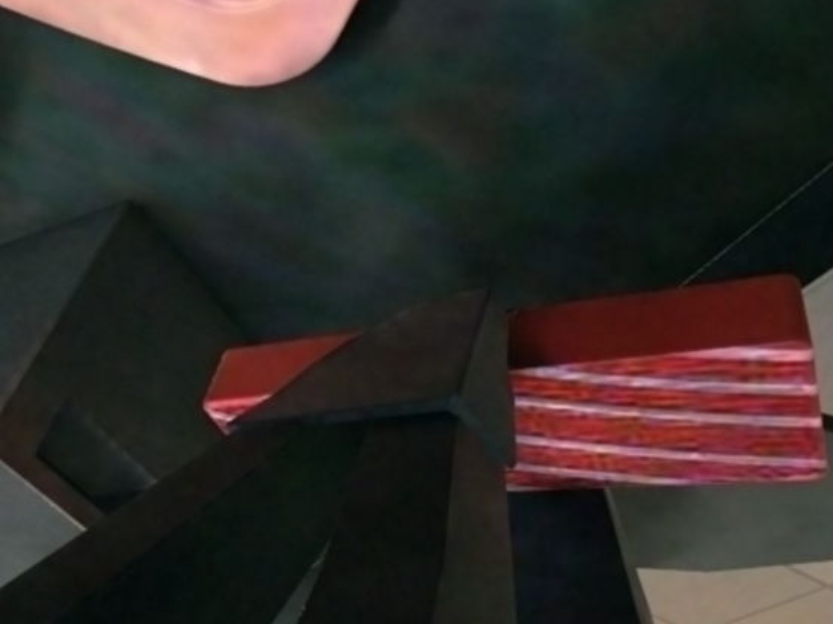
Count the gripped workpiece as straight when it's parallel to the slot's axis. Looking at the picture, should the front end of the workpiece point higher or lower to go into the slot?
lower
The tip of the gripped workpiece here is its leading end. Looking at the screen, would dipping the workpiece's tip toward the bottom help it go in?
Yes
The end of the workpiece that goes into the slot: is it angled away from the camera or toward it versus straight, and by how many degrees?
Toward the camera, 2°
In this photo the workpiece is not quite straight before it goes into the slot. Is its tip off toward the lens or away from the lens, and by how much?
Toward the lens, 2°
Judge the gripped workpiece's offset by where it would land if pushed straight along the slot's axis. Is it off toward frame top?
Yes
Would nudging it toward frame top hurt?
Yes
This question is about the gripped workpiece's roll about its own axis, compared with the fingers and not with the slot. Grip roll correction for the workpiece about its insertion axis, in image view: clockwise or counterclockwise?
clockwise
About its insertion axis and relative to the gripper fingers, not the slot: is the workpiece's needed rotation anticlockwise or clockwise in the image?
clockwise
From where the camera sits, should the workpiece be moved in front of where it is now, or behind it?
in front
